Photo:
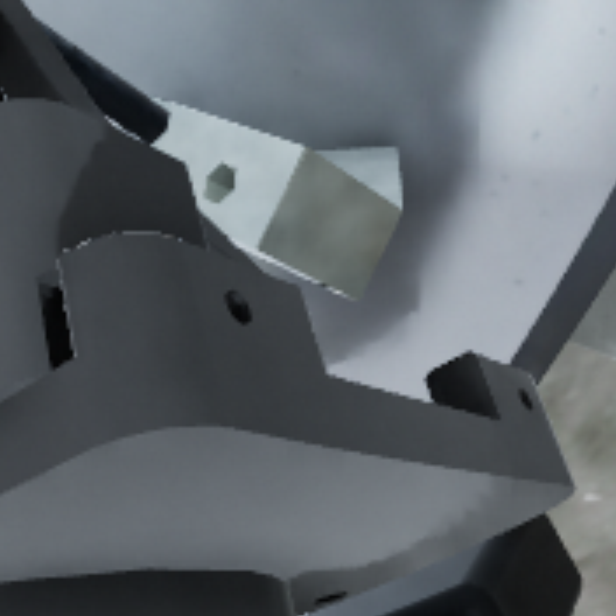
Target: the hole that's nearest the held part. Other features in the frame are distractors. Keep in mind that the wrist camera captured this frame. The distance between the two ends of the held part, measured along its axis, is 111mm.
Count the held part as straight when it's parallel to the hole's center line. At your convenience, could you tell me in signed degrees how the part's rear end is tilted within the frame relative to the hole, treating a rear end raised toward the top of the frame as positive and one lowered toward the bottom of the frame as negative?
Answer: +3°
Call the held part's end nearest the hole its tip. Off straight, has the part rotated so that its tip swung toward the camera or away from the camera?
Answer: Toward the camera
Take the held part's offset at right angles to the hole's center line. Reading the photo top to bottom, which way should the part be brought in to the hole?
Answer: Toward the bottom
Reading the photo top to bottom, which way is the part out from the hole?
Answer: Toward the top
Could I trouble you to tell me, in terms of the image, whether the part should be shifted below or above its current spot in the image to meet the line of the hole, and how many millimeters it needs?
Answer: Below, 3.0 mm
